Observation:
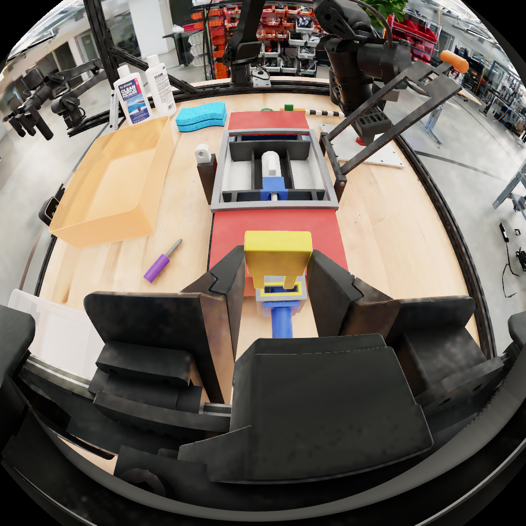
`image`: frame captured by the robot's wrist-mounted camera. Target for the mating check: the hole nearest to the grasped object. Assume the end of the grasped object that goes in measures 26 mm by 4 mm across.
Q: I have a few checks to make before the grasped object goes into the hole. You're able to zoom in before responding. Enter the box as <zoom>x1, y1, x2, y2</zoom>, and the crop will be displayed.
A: <zoom>190, 210, 330, 350</zoom>
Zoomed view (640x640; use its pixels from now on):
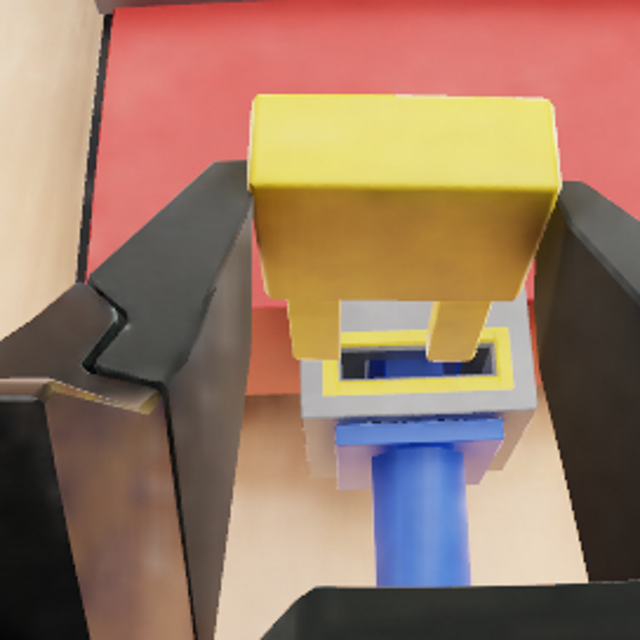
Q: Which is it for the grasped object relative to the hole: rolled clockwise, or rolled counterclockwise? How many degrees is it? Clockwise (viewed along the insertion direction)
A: 2° clockwise
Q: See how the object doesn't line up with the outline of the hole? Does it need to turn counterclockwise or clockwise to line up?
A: counterclockwise
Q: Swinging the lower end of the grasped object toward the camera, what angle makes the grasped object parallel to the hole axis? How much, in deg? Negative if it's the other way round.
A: 0
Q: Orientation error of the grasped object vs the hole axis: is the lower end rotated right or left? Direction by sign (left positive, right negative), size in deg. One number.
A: 0
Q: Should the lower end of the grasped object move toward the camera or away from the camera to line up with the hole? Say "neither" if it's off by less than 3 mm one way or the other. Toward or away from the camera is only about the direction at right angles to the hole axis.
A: away
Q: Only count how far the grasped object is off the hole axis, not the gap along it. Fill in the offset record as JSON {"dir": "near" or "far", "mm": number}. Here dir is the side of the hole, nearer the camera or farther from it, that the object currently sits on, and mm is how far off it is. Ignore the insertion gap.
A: {"dir": "near", "mm": 11.1}
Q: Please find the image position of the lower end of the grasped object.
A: (382, 356)
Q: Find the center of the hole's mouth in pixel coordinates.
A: (417, 361)
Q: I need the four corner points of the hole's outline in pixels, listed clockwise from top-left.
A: (337, 346), (494, 341), (497, 375), (338, 381)
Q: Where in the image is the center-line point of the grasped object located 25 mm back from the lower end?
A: (389, 288)
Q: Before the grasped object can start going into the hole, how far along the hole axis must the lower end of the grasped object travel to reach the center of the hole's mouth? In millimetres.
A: 30.1 mm
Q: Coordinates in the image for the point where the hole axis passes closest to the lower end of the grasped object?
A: (429, 293)
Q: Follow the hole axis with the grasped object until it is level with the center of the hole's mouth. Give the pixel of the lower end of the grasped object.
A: (377, 415)
